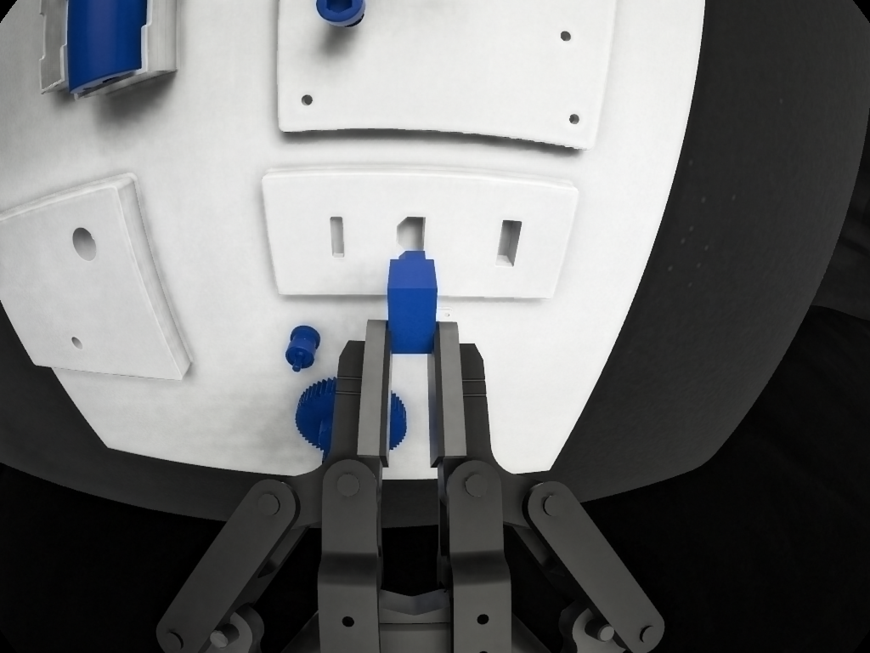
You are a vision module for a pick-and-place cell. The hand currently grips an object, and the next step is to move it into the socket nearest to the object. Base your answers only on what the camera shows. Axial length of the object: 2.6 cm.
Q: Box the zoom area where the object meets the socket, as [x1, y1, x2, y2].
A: [300, 180, 490, 370]
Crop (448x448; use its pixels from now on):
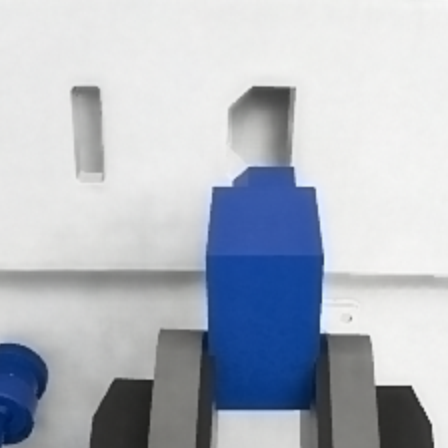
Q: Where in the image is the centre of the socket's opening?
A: [259, 142]
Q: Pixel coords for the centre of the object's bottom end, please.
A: [262, 222]
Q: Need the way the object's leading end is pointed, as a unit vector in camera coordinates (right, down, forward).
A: [-0.06, -0.60, 0.80]
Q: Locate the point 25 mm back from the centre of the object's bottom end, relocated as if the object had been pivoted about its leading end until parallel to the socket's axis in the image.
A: [268, 332]
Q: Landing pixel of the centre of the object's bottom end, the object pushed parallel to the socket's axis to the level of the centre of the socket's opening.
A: [259, 151]
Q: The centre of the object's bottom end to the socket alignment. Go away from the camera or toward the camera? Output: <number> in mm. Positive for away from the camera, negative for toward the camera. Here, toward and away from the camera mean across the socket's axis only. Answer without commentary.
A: -1.6
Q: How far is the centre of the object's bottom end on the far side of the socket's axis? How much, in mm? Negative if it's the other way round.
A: 1.6
